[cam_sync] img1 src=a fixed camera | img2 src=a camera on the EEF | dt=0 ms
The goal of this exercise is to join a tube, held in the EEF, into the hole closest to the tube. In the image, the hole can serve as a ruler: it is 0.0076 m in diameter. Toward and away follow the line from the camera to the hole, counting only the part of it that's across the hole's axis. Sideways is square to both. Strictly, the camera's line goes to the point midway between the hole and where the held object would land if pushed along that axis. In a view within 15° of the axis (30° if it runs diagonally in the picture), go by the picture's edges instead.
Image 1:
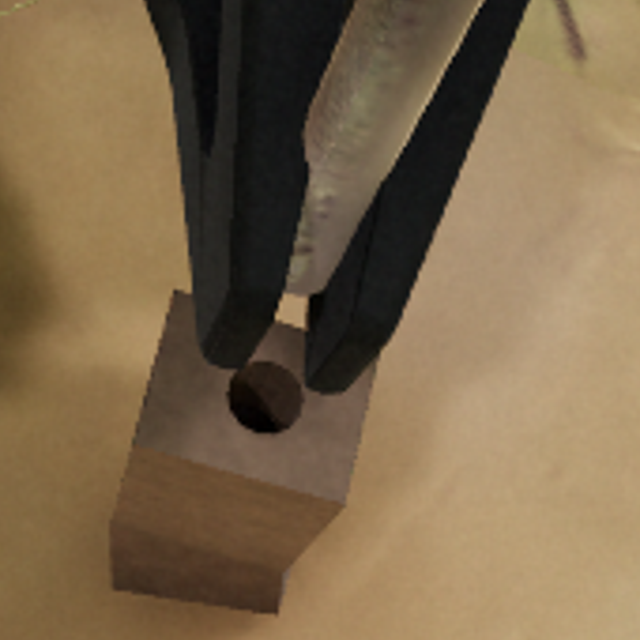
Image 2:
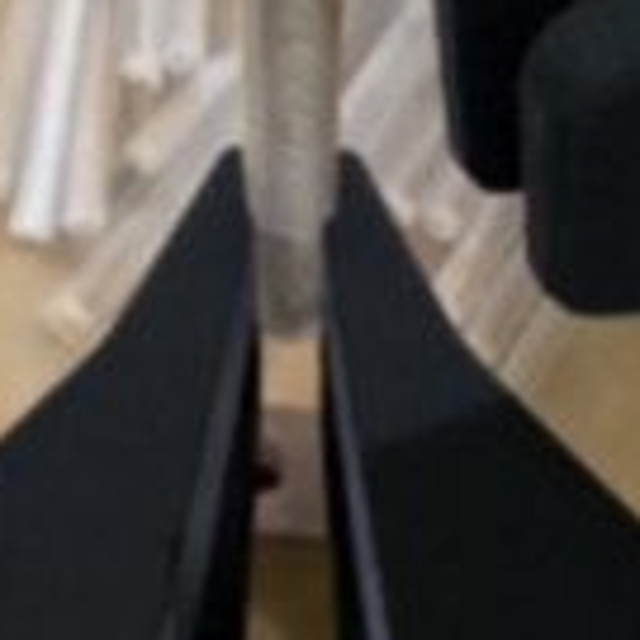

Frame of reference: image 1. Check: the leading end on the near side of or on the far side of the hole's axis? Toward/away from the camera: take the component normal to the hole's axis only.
Far side

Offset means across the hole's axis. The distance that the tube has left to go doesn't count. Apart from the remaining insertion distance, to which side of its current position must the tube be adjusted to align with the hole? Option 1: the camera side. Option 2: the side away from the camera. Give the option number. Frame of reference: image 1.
1

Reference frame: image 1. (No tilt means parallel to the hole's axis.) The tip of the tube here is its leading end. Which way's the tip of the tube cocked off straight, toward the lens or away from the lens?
Toward

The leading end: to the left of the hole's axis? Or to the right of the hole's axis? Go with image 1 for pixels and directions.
Left

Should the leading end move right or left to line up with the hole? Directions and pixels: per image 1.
Right
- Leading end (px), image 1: (292, 261)
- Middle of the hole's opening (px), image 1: (265, 397)
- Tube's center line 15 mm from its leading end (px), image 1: (345, 151)
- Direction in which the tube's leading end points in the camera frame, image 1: [-0.36, 0.30, 0.89]
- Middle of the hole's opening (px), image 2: (251, 464)
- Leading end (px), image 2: (292, 312)
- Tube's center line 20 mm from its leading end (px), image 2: (291, 178)
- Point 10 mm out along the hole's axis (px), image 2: (254, 411)
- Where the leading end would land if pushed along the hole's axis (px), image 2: (278, 481)
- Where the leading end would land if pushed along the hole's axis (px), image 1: (241, 372)

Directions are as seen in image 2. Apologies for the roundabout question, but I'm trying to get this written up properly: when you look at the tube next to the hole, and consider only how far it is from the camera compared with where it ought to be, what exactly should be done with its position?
Move it farther from the camera

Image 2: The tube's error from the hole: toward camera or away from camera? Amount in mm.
Toward camera, 1.9 mm.
